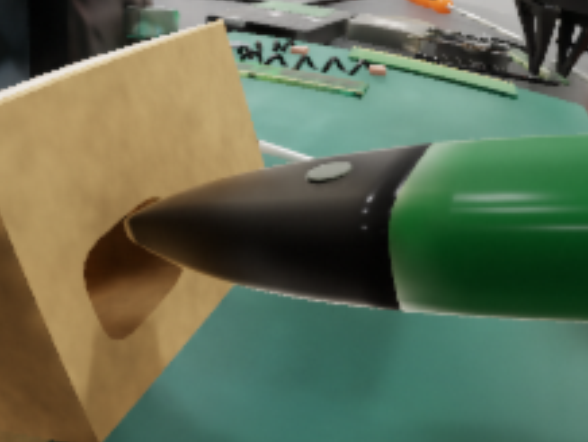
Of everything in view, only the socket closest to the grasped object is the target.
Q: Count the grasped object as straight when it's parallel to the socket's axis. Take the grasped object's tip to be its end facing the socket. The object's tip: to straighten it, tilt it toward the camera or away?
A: Toward, by 7°.

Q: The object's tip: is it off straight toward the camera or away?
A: Away, by 7°.

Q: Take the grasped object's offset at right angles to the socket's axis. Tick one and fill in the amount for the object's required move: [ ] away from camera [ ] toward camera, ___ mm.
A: Away from camera, 2.4 mm

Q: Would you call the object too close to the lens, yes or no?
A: Yes

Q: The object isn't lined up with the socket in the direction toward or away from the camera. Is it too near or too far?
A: Too near

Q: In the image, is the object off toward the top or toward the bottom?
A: Top

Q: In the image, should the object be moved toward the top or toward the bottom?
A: Bottom

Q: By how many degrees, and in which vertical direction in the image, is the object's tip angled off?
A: 3° up

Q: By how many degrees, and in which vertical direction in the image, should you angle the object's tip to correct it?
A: 3° down
